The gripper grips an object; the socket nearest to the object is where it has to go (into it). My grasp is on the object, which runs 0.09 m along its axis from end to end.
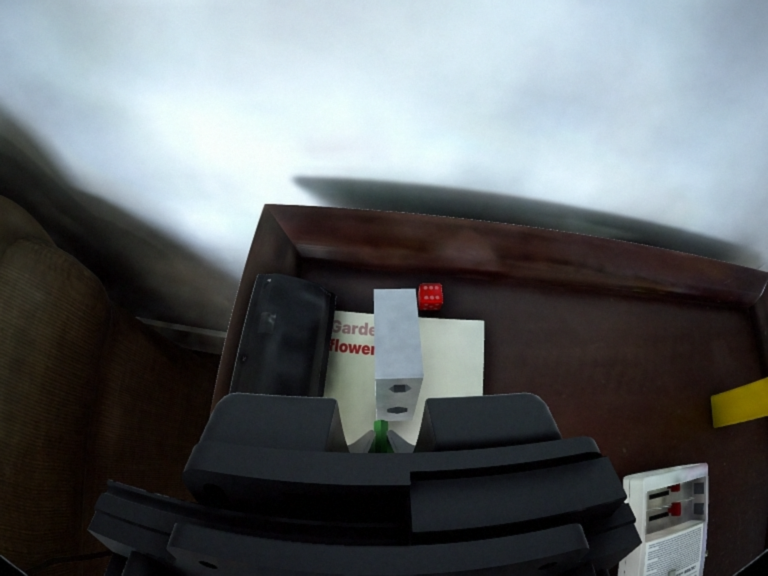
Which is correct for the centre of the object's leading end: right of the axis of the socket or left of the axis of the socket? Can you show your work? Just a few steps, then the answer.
Leading end at (380, 423), socket at (397, 410)
Gap along the axis ≈ 6.6 mm
Pushed straight in, it lands at (380, 410)
Its miss has a component of 16.8 px left
Scale that way ≈ 2.05 px/mm
Offset = 16.8 / 2.05 = 8.2 mm
Answer: Left

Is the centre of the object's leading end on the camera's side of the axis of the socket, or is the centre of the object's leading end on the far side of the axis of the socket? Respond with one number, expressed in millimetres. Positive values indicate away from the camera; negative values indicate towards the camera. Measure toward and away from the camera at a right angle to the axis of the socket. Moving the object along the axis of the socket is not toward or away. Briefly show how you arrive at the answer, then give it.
Leading end at (380, 423), socket at (397, 410)
Gap along the axis ≈ 6.6 mm
Pushed straight in, it lands at (380, 410)
Its miss has a component of 0.4 px towards the camera
Scale that way ≈ 0.65 px/mm
Offset = 0.4 / 0.65 = 0.6 mm
Answer: -0.6
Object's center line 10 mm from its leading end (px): (381, 441)
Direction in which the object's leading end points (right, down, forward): [-0.01, -0.62, 0.78]
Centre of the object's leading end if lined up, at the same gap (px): (398, 422)
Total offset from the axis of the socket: 8.3 mm
